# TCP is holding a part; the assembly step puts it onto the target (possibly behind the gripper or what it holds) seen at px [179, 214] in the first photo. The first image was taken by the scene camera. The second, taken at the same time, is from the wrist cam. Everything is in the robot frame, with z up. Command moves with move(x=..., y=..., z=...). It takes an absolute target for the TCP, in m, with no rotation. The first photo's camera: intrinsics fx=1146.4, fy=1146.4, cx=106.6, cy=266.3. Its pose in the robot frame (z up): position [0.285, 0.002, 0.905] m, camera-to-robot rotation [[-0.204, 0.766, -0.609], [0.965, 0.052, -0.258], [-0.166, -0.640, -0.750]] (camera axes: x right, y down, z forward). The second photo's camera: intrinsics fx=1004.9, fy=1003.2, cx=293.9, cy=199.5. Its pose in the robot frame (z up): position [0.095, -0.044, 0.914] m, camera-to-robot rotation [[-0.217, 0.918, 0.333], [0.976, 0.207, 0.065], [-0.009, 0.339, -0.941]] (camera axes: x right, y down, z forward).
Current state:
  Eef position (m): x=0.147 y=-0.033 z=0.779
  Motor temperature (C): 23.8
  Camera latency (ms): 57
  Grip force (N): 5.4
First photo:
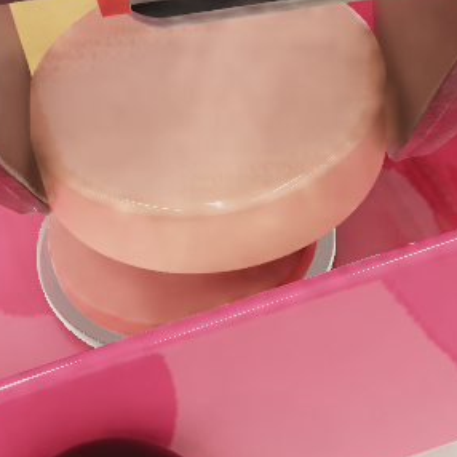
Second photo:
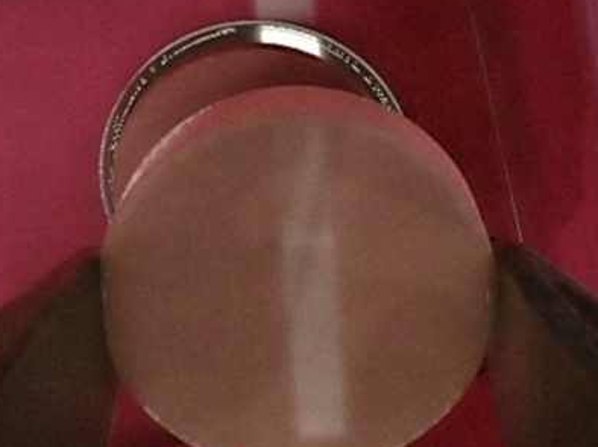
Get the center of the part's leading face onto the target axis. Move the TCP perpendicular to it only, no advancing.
move(x=0.144, y=-0.041, z=0.779)
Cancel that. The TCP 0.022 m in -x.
move(x=0.125, y=-0.033, z=0.779)
